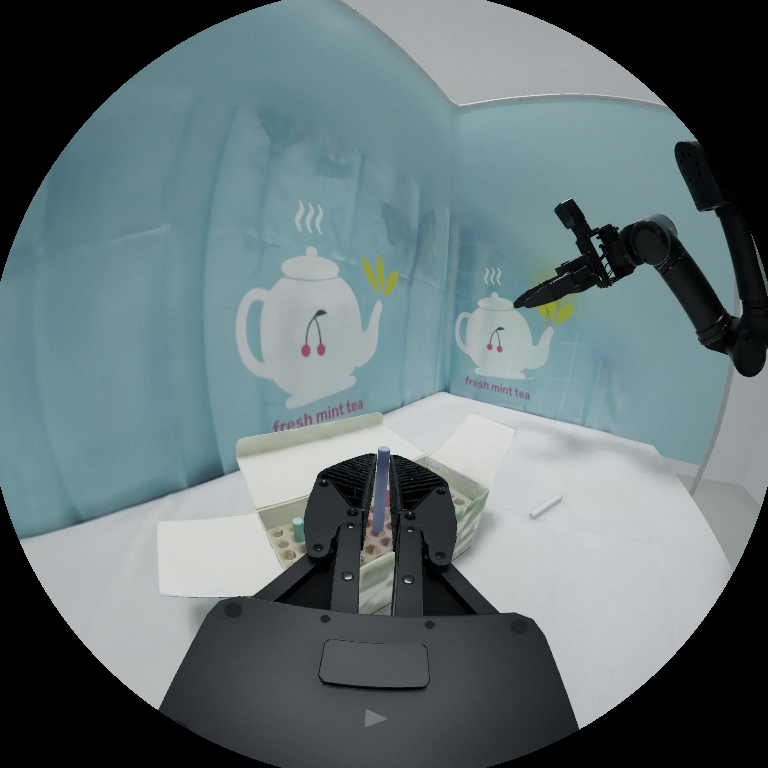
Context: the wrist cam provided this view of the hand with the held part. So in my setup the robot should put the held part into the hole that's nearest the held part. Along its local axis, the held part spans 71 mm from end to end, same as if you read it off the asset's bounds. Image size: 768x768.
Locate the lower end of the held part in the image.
[377, 528]

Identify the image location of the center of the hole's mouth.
[379, 532]

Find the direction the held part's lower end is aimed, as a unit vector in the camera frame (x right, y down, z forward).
[-0.07, 0.97, 0.22]

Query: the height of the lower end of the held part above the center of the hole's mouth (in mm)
2.0 mm

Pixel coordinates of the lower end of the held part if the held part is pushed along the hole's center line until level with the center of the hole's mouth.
[377, 530]

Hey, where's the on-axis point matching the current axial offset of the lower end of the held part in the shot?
[379, 531]

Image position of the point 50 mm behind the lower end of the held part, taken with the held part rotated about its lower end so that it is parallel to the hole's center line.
[381, 476]

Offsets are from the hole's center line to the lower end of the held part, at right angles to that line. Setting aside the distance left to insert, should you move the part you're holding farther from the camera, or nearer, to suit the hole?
Nearer

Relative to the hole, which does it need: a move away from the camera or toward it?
toward

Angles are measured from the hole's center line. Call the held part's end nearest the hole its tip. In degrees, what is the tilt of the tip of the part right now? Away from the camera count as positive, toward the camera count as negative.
-2°

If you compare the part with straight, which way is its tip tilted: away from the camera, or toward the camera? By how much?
Toward the camera, 2 degrees

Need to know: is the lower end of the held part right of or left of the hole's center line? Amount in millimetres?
Left, 1.8 mm

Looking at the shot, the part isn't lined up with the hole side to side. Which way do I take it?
Right
